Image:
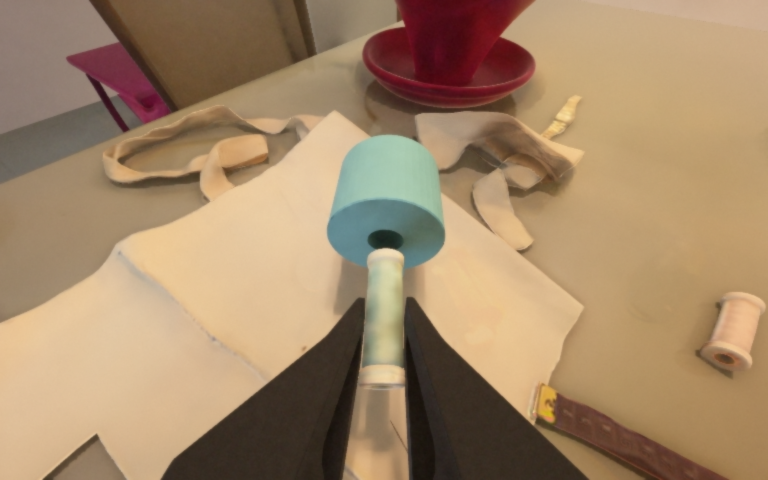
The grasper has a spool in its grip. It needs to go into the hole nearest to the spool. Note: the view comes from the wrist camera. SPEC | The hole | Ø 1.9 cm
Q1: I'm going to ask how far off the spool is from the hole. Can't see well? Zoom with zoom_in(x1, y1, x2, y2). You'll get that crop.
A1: zoom_in(230, 160, 480, 410)
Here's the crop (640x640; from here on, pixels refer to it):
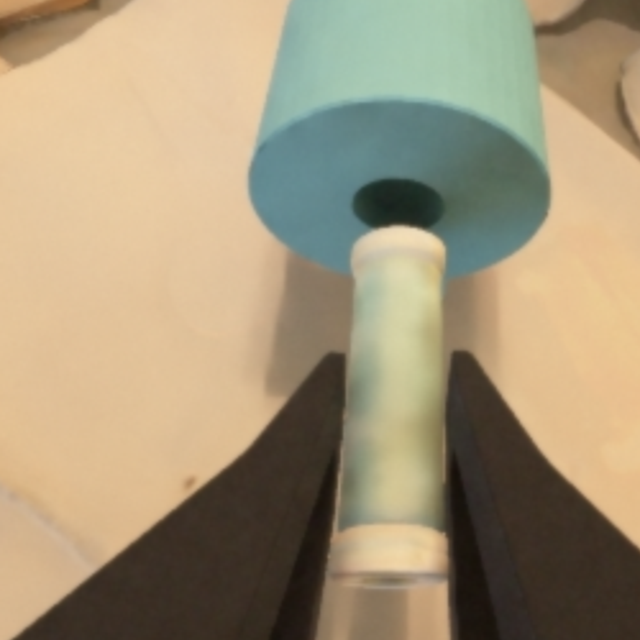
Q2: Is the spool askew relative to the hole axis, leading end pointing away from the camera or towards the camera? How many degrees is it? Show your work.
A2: If it were straight, the spool would be seen about 57° from end-on
It's seen about 58° from end-on
Its rear end leans 58 - 57 = 1° away from the camera, so its leading end points towards the camera
Answer: towards, 1°
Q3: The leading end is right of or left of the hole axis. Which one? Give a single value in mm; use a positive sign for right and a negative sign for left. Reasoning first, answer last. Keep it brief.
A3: Leading end at (398, 248), hole at (398, 207)
Gap along the axis ≈ 10.3 mm
Pushed straight in, it lands at (401, 206)
Its miss has a component of 2.9 px right
Scale that way ≈ 4.9 px/mm
Offset = 2.9 / 4.9 = 0.6 mm
Answer: +0.6
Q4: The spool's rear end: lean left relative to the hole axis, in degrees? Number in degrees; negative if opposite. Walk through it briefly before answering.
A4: Leading end at (398, 248)
50 mm back along its center line: (391, 530)
If it were straight, that would be at (382, 528)
The difference has a component of 8.4 px right
At about 6.64 px/mm, that's 8.4 / 6.64 = 1.3 mm
Its rear end leans asin(1.3 / 50) = 1° that way, so its leading end points left
Answer: -1
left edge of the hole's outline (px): (351, 204)
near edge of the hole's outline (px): (399, 177)
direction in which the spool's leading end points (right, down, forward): [0.03, -0.81, 0.58]
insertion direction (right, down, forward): [0.05, -0.80, 0.60]
